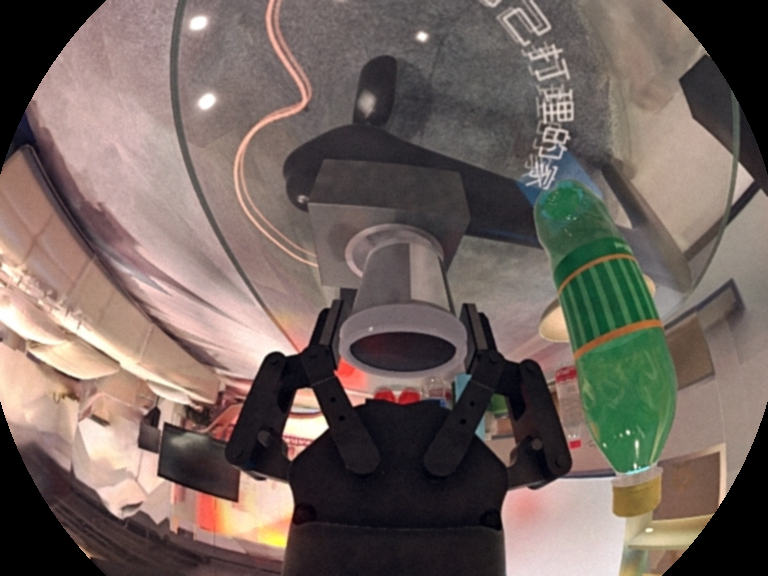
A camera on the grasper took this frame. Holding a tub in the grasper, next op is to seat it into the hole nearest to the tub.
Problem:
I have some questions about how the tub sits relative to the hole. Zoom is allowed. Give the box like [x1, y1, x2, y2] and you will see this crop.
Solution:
[310, 130, 560, 380]
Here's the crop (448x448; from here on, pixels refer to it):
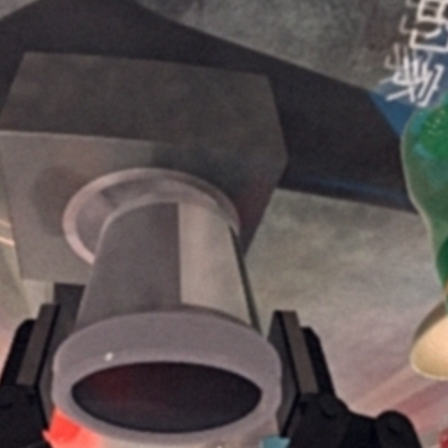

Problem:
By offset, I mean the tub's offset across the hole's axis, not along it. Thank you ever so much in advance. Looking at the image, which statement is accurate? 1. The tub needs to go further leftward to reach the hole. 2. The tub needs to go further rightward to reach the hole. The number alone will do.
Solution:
1

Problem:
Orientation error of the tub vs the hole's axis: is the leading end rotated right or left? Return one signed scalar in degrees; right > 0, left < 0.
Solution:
0

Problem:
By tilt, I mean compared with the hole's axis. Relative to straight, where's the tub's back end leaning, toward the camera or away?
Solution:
It's leaning toward the camera.

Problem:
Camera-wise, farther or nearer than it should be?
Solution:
Nearer

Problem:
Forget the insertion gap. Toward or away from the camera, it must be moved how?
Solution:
Away from the camera
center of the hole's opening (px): [151, 231]
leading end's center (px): [169, 239]
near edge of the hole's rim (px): [150, 178]
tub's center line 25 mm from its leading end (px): [168, 292]
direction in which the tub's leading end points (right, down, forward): [0.06, -0.79, 0.61]
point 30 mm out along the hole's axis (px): [149, 296]
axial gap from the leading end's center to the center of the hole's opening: 7.0 mm
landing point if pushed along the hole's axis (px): [169, 225]
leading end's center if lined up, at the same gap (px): [150, 245]
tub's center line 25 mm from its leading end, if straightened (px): [169, 296]
